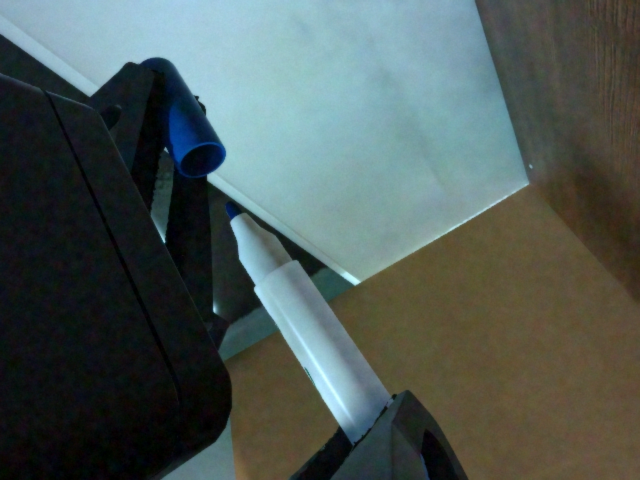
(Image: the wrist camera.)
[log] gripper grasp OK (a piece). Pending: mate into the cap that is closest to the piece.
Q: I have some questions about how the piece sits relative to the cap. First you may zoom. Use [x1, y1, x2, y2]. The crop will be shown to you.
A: [120, 100, 310, 290]
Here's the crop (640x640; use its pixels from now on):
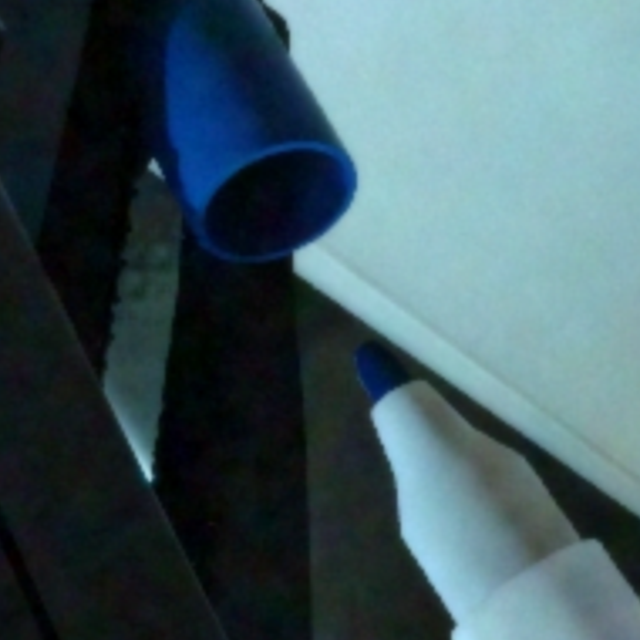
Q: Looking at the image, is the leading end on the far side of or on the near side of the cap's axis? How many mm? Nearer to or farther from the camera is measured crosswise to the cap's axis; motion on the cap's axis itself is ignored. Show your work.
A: Leading end at x=361, y=343, cap at x=277, y=204
Gap along the axis ≈ 11.5 mm
Pushed straight in, it lands at x=309, y=249
Its miss has a component of 54.6 px to the far side
Scale that way ≈ 6.57 px/mm
Offset = 54.6 / 6.57 = 8.3 mm
So: 8.3 mm to the far side
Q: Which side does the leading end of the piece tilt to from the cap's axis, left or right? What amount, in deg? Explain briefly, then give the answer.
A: Leading end at x=361, y=343
30 mm back along its center line: x=540, y=613
If it were straight, that would be at x=513, y=616
The difference has a component of 25.3 px right
At about 11.78 px/mm, that's 25.3 / 11.78 = 2.1 mm
Its back end leans asin(2.1 / 30) = 4° that way, so its leading end points left
So: 4 degrees left
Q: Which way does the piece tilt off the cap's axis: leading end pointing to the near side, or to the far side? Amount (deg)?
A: 8 degrees to the near side
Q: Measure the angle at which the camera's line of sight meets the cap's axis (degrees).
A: 54
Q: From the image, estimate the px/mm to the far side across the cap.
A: 7.0
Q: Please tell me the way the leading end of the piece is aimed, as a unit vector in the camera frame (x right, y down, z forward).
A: [-0.56, -0.80, 0.20]
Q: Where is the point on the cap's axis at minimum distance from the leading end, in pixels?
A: x=332, y=302
